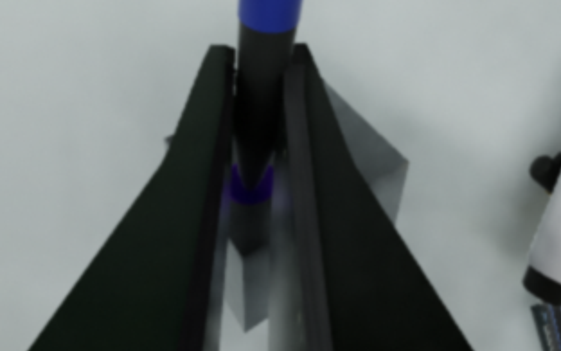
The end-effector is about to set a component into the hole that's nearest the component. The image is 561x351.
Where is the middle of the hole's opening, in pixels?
[251, 181]

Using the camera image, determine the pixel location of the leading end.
[250, 185]

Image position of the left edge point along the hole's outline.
[225, 182]

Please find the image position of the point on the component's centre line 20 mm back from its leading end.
[258, 115]

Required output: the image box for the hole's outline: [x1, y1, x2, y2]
[225, 161, 276, 202]

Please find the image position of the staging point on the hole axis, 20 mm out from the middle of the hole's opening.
[250, 112]

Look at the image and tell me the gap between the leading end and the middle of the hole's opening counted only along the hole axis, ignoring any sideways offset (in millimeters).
1

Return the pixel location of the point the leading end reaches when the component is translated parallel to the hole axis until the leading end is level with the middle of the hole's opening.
[250, 187]

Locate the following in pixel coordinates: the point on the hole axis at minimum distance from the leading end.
[251, 179]

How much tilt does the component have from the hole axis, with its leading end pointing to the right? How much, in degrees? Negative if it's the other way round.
-4.7

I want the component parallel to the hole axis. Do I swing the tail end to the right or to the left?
left

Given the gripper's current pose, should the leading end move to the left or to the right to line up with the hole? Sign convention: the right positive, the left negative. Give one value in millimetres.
0

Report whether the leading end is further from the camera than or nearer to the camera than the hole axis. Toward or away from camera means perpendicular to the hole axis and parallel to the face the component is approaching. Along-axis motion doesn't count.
nearer

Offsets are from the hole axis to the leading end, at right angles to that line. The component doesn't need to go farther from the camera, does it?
Yes, it does.
